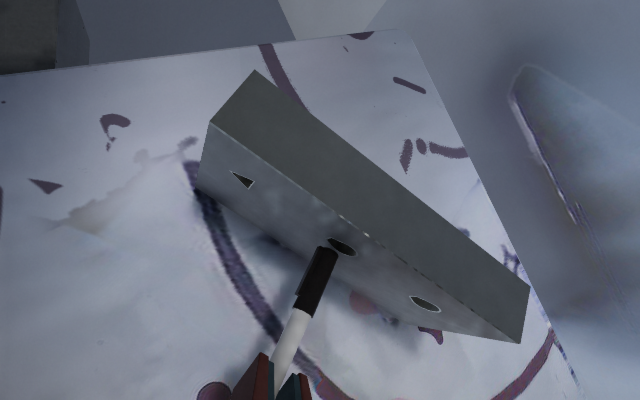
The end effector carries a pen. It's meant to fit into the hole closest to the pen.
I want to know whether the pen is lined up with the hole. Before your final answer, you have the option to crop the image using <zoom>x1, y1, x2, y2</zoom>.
<zoom>250, 180, 400, 330</zoom>
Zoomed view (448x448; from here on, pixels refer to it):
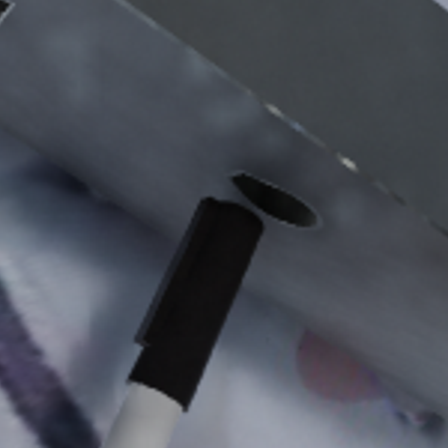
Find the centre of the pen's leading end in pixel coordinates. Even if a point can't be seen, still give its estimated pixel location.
(235, 210)
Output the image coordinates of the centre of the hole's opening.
(273, 201)
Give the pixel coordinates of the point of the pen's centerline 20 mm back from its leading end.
(188, 313)
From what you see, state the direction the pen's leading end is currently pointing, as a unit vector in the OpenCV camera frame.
[0.41, -0.77, 0.49]
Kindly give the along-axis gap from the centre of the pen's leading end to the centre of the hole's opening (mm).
4.0
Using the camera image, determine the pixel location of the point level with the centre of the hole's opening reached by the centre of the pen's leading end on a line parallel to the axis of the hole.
(245, 191)
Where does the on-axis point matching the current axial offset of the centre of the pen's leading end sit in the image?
(264, 221)
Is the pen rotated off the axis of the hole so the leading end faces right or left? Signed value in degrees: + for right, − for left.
-2
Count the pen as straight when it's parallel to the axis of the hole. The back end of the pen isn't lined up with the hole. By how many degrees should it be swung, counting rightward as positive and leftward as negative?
-2°
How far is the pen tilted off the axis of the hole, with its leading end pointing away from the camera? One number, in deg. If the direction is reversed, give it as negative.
+4
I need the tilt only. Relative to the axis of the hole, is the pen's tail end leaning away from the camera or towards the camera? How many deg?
4 degrees towards
